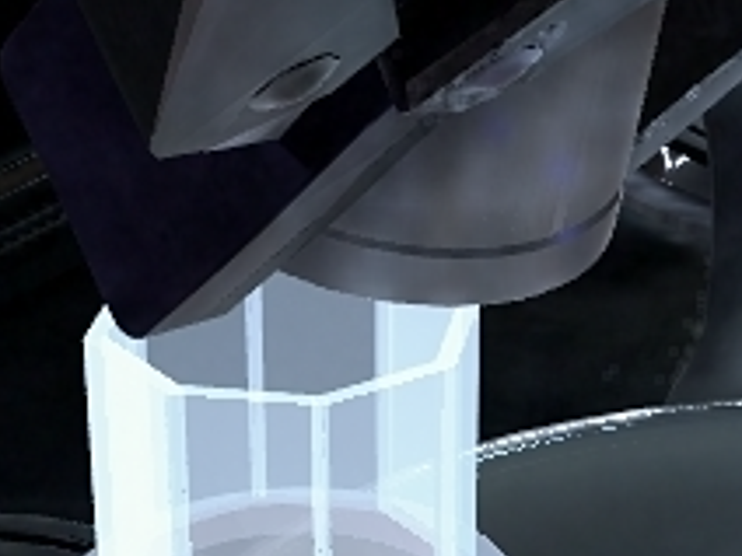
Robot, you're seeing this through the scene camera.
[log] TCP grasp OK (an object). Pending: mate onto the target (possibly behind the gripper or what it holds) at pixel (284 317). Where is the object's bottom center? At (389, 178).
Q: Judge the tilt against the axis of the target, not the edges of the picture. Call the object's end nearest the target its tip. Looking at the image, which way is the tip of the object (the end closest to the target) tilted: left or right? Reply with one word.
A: left
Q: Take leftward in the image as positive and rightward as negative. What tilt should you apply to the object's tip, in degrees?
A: -10°
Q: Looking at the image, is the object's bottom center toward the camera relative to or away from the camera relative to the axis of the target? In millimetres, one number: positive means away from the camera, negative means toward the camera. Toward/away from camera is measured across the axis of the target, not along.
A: 9.3
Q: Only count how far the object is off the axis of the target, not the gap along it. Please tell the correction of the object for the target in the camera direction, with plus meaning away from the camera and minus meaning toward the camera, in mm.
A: -9.3 mm
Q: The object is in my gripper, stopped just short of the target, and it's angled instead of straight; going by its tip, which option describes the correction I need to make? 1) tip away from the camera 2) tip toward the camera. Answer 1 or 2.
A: 2
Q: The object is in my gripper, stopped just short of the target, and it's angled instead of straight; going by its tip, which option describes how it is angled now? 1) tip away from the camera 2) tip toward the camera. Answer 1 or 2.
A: 1
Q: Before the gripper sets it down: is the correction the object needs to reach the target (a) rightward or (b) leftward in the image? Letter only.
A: b
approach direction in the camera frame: [-0.02, 0.83, 0.56]
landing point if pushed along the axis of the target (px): (389, 261)
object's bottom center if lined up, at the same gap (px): (282, 232)
